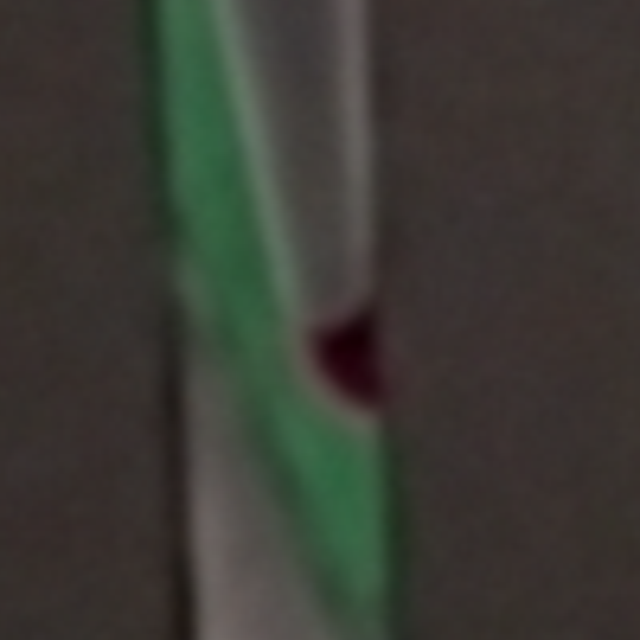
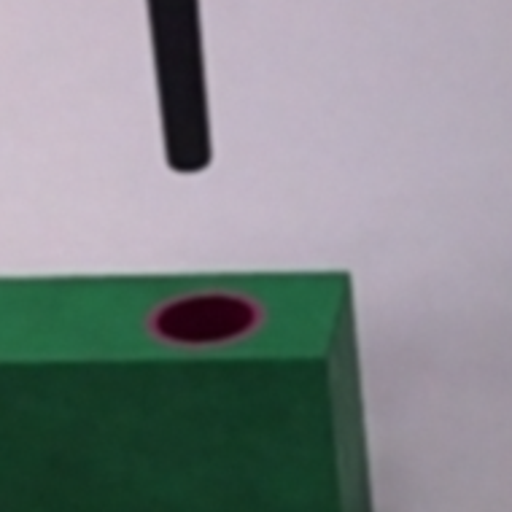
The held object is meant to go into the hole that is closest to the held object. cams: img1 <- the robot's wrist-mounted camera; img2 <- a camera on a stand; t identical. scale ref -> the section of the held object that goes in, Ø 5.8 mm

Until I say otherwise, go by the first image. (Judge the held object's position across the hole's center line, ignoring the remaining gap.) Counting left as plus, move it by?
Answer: -4.3 mm

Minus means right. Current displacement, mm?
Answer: 4.3 mm

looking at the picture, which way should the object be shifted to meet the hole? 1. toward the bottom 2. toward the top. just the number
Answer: 2

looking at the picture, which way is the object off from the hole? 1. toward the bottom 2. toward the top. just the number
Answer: 1
